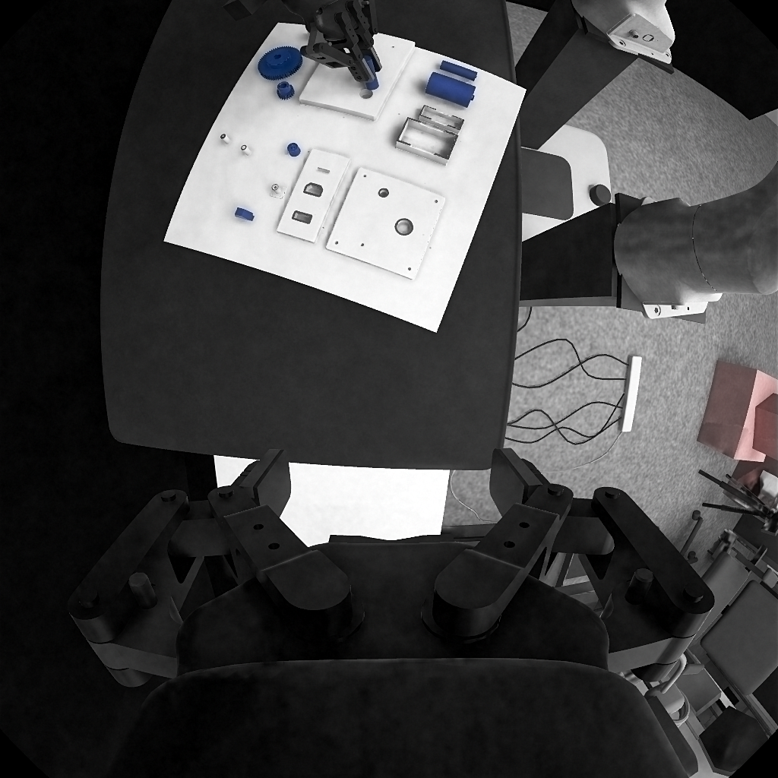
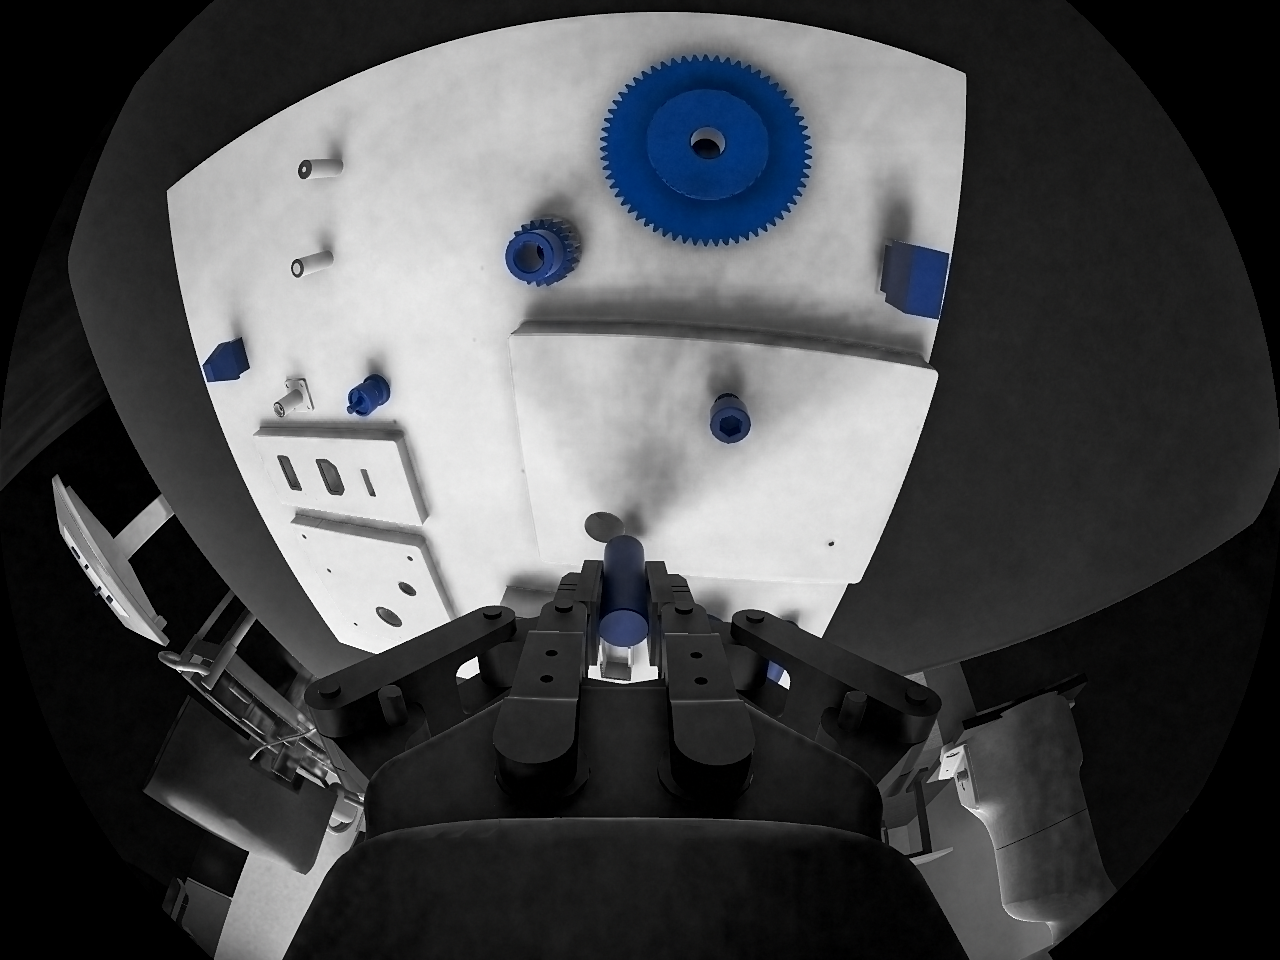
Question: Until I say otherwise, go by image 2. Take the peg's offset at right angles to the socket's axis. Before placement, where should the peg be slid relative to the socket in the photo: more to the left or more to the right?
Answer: It should be slid more to the left.
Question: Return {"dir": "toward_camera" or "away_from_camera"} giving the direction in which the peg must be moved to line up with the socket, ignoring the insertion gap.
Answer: {"dir": "toward_camera"}
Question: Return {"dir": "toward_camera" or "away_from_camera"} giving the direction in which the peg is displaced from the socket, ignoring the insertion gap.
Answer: {"dir": "away_from_camera"}
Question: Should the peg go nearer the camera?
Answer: Yes
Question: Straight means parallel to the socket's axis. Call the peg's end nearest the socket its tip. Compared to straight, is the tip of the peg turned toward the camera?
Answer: No
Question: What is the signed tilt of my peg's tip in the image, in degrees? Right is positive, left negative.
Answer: -4.7°
